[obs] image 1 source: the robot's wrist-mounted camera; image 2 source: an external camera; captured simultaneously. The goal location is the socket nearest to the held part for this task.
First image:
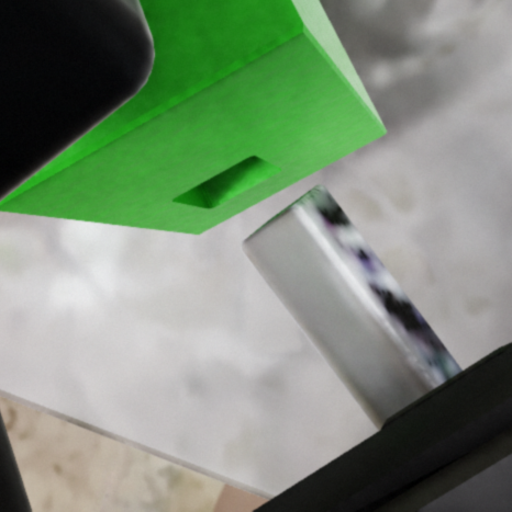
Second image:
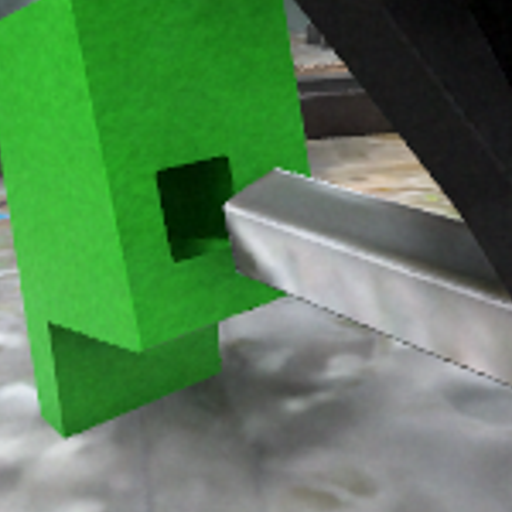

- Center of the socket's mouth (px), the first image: (230, 184)
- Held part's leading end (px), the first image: (280, 212)
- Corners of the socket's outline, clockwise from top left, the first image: (169, 200), (253, 154), (284, 169), (210, 209)
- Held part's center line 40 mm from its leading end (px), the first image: (409, 381)
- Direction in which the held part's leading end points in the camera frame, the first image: [-0.60, -0.80, -0.07]
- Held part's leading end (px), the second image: (253, 219)
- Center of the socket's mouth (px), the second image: (200, 208)
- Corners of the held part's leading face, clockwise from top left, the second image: (218, 203), (274, 164), (284, 233), (233, 273)
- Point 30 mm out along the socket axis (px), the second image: (308, 210)
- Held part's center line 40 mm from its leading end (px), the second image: (451, 290)
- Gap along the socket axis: 8 mm
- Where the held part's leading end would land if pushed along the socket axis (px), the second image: (227, 218)
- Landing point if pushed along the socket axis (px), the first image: (262, 172)
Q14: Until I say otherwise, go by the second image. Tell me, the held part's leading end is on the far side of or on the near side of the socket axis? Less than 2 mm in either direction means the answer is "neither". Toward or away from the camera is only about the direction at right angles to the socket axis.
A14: Far side
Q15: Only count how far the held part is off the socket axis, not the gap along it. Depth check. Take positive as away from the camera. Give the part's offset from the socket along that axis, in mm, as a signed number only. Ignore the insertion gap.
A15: +6
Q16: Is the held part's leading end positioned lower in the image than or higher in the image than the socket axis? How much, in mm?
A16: Lower, 2 mm
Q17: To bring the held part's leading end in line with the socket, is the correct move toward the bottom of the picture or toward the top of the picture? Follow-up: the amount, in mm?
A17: Up, 2 mm
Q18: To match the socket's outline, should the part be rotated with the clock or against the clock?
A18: with
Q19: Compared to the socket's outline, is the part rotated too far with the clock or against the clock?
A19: against
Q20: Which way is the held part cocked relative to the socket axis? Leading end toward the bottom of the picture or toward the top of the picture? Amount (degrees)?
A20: Up, 14°
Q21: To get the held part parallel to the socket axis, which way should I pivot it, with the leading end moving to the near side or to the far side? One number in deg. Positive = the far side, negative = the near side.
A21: 12
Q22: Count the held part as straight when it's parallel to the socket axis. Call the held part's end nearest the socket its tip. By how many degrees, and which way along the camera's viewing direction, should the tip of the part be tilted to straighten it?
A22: 12° away from the camera
